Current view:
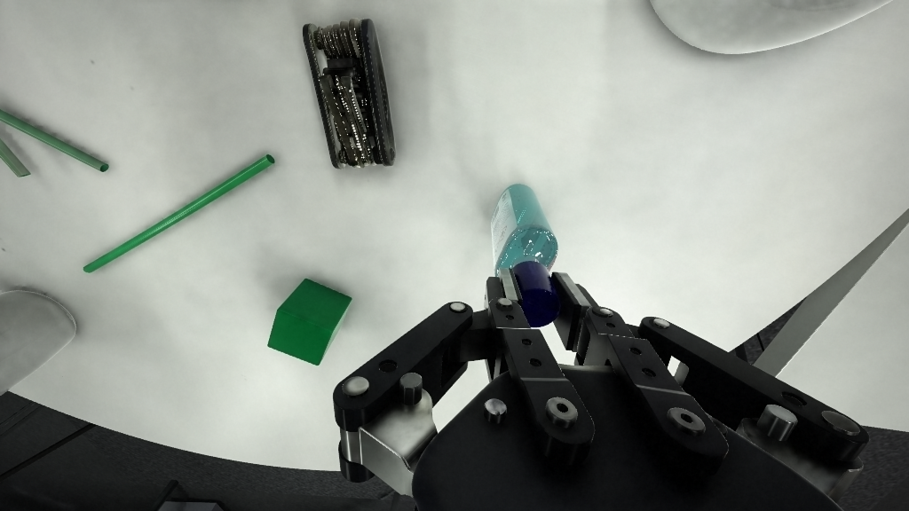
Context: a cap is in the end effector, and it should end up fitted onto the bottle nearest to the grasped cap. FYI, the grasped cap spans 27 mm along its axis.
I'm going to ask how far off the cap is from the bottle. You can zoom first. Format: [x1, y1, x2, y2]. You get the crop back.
[480, 220, 580, 320]
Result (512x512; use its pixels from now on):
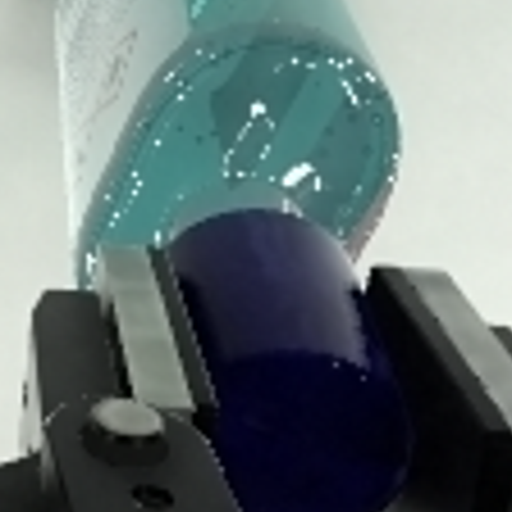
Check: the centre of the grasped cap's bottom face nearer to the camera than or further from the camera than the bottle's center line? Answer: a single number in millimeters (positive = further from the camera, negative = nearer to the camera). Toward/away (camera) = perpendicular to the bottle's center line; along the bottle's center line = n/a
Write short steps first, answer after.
Leading end at (249, 297), bottle at (236, 240)
Gap along the axis ≈ 15.1 mm
Pushed straight on, it lands at (232, 225)
Its miss has a component of 15.3 px nearer to the camera
Scale that way ≈ 7.51 px/mm
Offset = 15.3 / 7.51 = 2.0 mm
Answer: -2.0
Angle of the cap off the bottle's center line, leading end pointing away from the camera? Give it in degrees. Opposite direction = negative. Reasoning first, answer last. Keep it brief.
Leading end at (249, 297)
20 mm back along its center line: (274, 412)
If it were straight, that would be at (276, 411)
The difference has a component of 0.6 px further from the camera
At about 8.5 px/mm, that's 0.6 / 8.5 = 0.1 mm
Its rear end leans asin(0.1 / 20) = 0° that way
Answer: 0
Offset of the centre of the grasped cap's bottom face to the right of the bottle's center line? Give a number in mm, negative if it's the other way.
0.0
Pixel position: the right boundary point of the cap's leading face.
(356, 275)
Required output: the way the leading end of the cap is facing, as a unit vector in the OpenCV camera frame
[0.08, -0.49, 0.87]
